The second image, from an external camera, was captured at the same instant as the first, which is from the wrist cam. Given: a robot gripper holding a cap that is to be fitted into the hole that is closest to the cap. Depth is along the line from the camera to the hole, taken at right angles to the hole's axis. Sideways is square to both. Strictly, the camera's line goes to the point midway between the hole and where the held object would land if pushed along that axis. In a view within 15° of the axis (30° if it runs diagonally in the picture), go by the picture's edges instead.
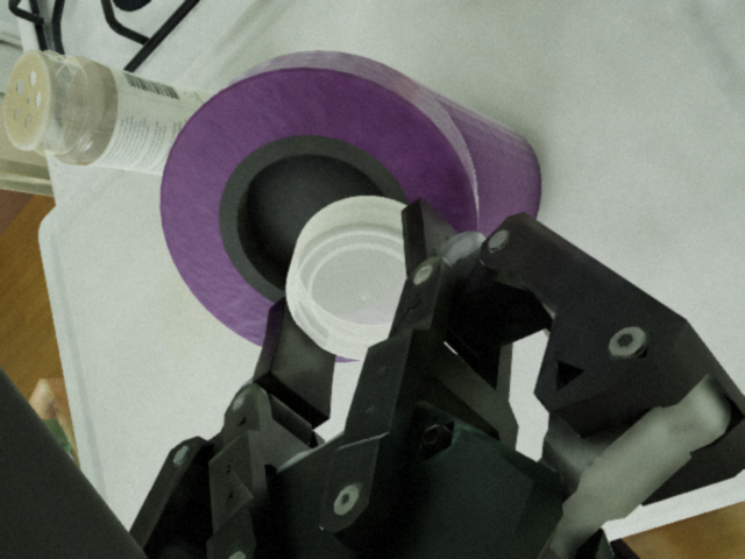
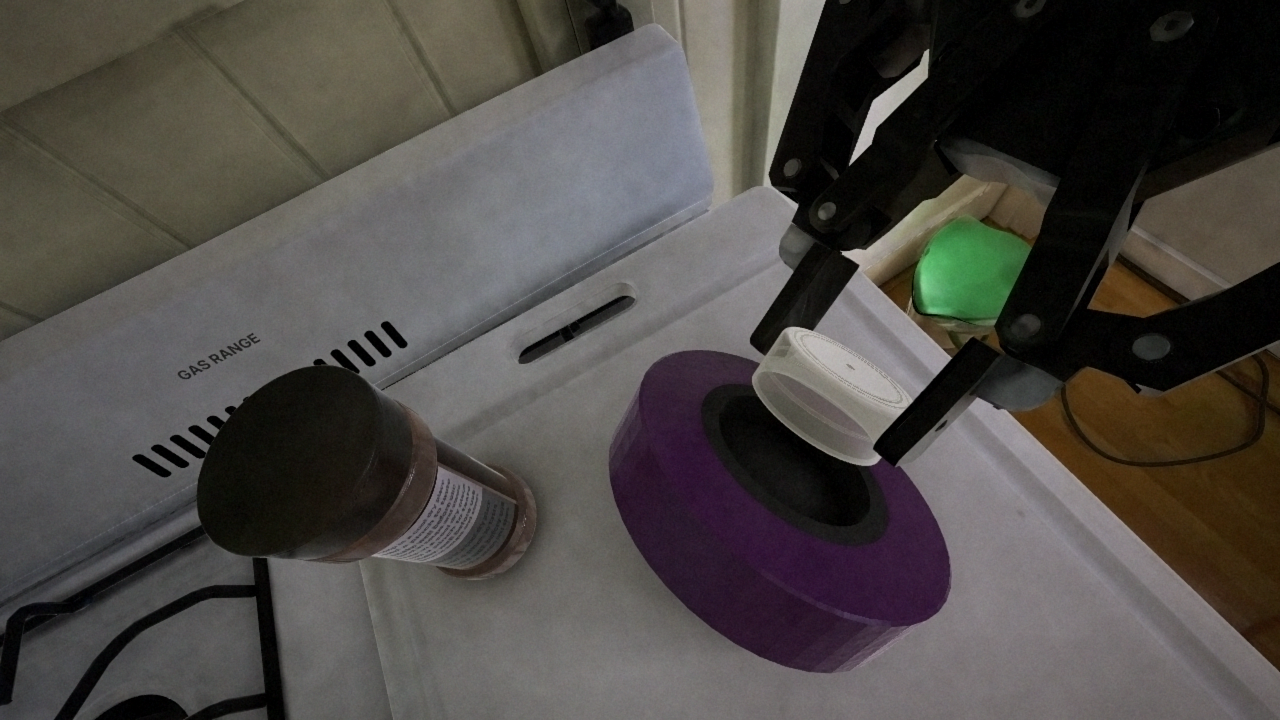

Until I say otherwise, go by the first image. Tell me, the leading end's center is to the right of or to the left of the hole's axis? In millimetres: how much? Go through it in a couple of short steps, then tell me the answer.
Leading end at (368, 264), hole at (315, 231)
Gap along the axis ≈ 5.5 mm
Pushed straight in, it lands at (371, 256)
Its miss has a component of 60.8 px right
Scale that way ≈ 3.37 px/mm
Offset = 60.8 / 3.37 = 18.0 mm
Final answer: Right, 18.0 mm

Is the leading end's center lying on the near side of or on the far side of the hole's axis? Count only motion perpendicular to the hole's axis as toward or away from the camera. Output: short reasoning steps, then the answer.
The first image: leading end at (368, 264), hole at (315, 231)
The second image: leading end at (814, 413), hole at (793, 453)
Let g be the gap along the axis, d the offset away from the first image's camera, and s the offset to the right in the first image
s ≈ 18.0 mm
In the first image it looks 2.6 mm out along the axis: 0.46 g + 0.88 d - 0.08 s = 2.6
In the second image it looks 13.5 mm out along the axis: 0.88 g + 0.12 d + 0.47 s = 13.5
Solving: g = 5.5 mm, d = 1.7 mm
Final answer: Far side

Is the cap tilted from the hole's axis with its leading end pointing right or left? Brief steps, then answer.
Leading end at (368, 264)
10 mm back along its center line: (367, 282)
If it were straight, that would be at (364, 281)
The difference has a component of 2.8 px right
At about 3.57 px/mm, that's 2.8 / 3.57 = 0.8 mm
Its tail end leans asin(0.8 / 10) = 5° that way, so its leading end points left
Final answer: Left
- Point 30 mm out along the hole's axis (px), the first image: (293, 280)
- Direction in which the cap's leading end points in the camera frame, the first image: [0.05, -0.50, 0.86]
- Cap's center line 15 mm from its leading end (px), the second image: (843, 375)
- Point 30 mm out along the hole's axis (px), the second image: (860, 372)
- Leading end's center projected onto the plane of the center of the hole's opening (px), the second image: (804, 426)
